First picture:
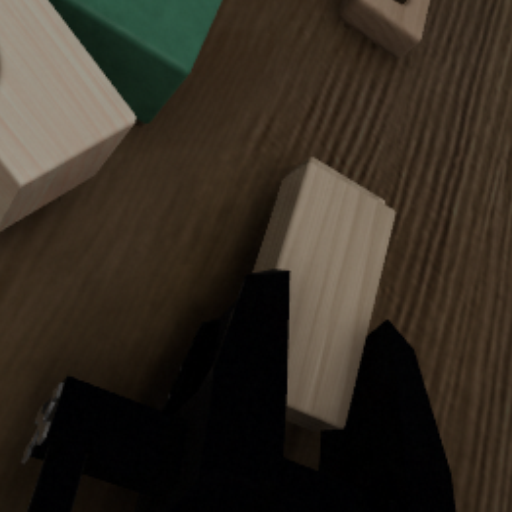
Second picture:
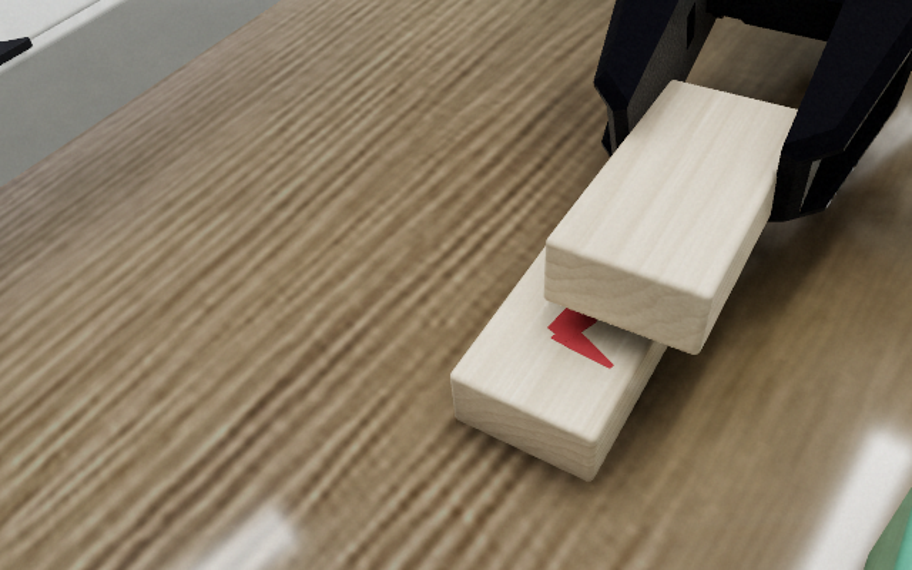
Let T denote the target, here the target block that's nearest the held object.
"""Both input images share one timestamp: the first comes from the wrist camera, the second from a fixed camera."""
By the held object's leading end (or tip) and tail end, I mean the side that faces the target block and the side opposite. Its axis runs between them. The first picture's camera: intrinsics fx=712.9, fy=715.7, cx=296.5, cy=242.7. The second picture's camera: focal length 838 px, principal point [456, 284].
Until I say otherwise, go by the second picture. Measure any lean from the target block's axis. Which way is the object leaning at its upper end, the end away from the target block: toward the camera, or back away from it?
Back away from it
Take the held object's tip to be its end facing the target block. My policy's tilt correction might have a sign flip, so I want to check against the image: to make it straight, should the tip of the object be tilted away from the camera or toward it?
The tip should be tilted away from the camera.
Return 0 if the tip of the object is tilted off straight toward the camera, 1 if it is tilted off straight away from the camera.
0
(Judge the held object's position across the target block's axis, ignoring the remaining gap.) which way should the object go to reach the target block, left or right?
left
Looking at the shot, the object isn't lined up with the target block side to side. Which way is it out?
Right
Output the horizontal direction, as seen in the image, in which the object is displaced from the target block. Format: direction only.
right
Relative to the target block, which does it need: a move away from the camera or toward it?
toward
